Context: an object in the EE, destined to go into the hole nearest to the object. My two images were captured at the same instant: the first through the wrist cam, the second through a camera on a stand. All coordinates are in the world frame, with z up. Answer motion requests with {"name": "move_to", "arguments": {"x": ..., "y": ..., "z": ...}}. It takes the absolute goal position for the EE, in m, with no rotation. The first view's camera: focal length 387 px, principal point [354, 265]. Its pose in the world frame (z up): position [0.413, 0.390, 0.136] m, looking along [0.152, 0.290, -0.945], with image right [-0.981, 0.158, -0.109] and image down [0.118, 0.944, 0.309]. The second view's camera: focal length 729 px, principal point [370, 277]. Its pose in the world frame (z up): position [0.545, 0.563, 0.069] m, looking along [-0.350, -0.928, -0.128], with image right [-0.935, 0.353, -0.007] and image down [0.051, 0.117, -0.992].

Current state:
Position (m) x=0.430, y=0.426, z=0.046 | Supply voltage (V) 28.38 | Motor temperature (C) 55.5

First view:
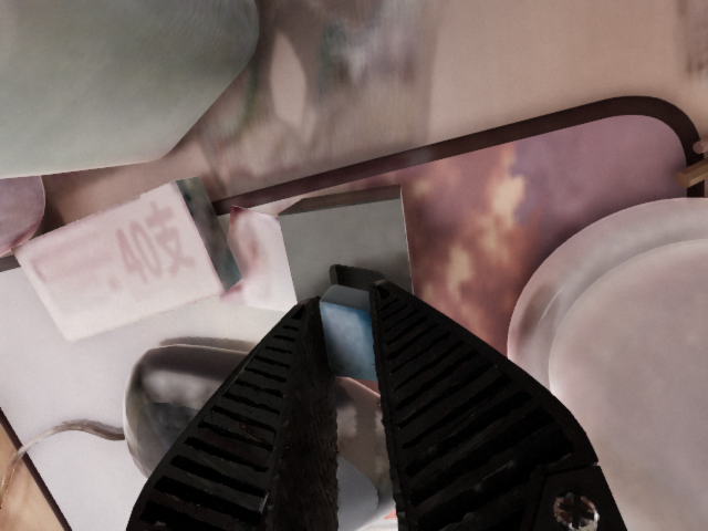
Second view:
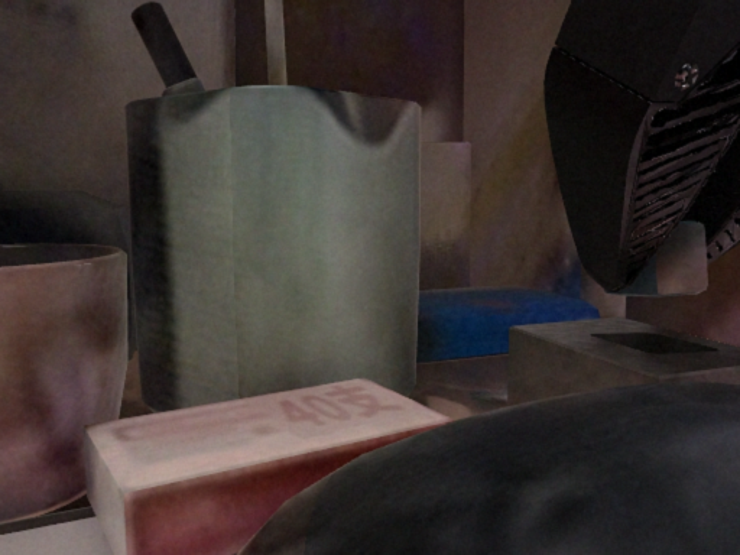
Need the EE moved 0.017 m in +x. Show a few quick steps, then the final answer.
Now at x=0.430, y=0.426, z=0.046
Move by x=0.017, y=0.000, z=0.000
x: 0.430 + 0.017 = 0.447
y: 0.426 + 0.000 = 0.426
z: 0.046 + 0.000 = 0.046
So: {"name": "move_to", "arguments": {"x": 0.447, "y": 0.426, "z": 0.046}}

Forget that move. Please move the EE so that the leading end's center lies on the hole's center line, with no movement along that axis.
{"name": "move_to", "arguments": {"x": 0.430, "y": 0.426, "z": 0.046}}
